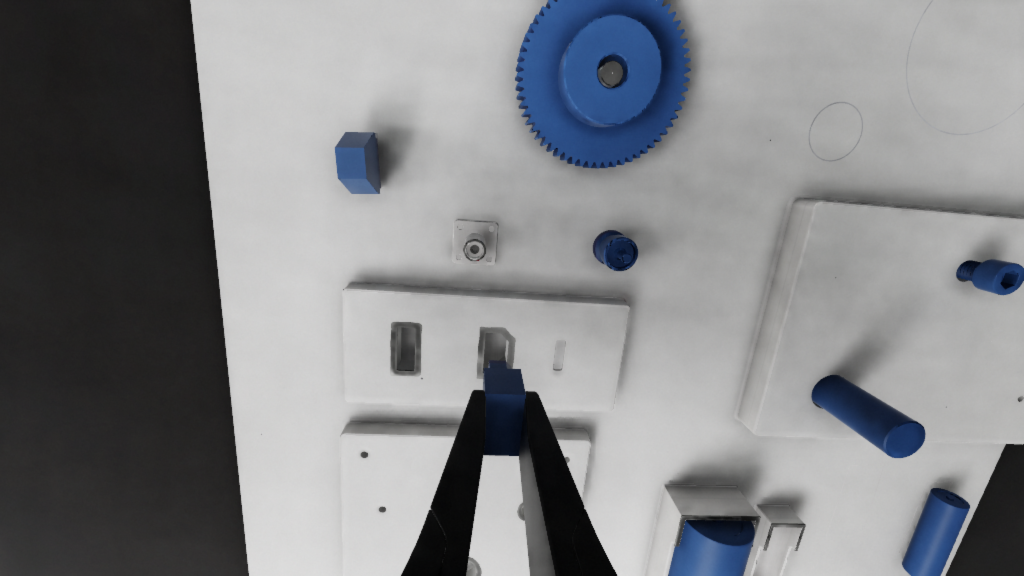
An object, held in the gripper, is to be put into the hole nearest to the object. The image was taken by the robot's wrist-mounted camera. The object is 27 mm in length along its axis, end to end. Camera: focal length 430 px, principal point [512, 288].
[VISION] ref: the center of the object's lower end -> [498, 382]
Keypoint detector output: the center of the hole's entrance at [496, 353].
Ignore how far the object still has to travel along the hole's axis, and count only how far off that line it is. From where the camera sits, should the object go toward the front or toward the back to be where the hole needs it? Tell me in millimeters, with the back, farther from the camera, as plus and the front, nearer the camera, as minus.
+1.6 mm
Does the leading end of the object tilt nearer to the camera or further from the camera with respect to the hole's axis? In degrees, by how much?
0°
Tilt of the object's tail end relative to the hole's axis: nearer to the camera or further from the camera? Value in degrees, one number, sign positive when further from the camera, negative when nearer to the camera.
0
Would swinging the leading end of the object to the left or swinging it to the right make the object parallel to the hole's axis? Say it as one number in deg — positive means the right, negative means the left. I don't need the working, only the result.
0
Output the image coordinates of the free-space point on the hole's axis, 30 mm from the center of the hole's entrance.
[499, 389]
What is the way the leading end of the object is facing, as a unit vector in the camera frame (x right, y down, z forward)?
[-0.08, -0.28, 0.96]
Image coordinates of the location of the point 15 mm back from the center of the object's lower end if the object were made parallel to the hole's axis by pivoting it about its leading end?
[500, 404]
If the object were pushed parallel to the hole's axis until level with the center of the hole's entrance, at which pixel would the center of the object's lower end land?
[495, 350]
